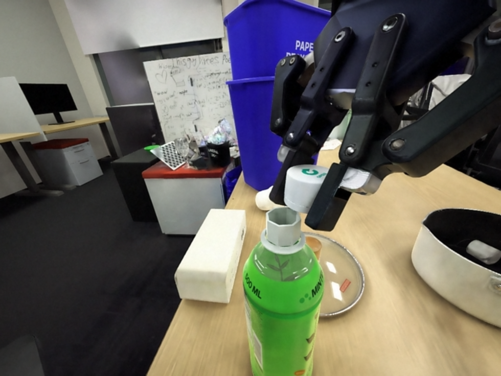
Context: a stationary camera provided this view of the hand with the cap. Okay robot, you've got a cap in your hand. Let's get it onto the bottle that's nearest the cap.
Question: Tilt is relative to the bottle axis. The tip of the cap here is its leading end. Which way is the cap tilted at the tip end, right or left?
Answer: Left
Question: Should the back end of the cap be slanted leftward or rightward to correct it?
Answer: It should be slanted leftward.
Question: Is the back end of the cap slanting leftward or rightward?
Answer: It slants rightward.
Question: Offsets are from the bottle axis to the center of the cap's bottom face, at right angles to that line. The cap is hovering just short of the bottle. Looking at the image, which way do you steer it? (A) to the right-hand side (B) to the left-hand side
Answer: B
